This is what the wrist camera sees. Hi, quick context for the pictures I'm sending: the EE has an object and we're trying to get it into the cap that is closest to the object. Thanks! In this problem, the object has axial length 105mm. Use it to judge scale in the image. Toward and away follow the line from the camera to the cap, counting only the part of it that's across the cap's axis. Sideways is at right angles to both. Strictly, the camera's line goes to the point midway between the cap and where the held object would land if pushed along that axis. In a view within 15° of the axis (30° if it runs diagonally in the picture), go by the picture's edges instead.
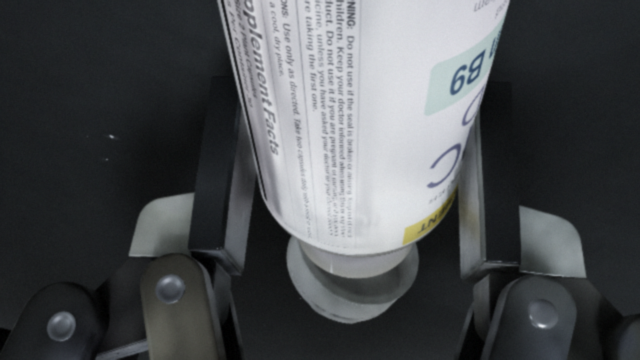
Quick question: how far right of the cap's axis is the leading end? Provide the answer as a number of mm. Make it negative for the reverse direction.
-4
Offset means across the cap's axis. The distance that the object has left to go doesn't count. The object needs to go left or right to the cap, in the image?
Right
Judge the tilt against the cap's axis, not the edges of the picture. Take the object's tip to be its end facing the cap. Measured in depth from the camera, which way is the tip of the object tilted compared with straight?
Away from the camera
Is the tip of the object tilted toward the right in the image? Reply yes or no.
yes
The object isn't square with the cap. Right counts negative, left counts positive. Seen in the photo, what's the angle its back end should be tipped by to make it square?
-17°
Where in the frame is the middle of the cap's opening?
(359, 243)
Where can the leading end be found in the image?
(356, 224)
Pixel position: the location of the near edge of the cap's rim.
(331, 283)
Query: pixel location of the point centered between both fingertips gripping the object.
(359, 91)
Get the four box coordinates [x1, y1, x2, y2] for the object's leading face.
[297, 177, 415, 278]
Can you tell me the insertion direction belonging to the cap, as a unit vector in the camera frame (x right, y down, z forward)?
[-0.30, 0.58, 0.76]
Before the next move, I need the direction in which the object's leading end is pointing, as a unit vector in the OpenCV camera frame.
[0.05, 0.60, 0.80]
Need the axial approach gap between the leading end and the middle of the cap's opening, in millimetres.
9
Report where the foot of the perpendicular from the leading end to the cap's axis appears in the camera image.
(370, 229)
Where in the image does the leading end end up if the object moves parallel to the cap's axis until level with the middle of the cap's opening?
(346, 238)
